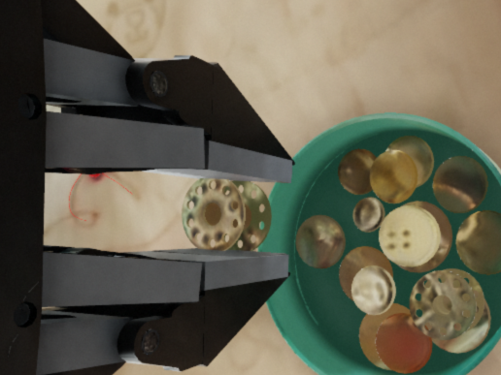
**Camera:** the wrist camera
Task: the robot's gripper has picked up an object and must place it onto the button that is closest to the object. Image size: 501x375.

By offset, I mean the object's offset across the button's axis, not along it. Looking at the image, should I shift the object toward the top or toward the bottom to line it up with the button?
Shift it toward the bottom of the image.

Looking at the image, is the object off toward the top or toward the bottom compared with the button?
It's off toward the top of the image.

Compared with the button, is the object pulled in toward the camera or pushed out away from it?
Pushed out

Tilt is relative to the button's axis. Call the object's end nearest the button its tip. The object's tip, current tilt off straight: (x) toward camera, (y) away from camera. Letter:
x

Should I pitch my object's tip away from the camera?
Yes.

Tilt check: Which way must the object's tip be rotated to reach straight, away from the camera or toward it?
The tip must be rotated 4° away from the camera.
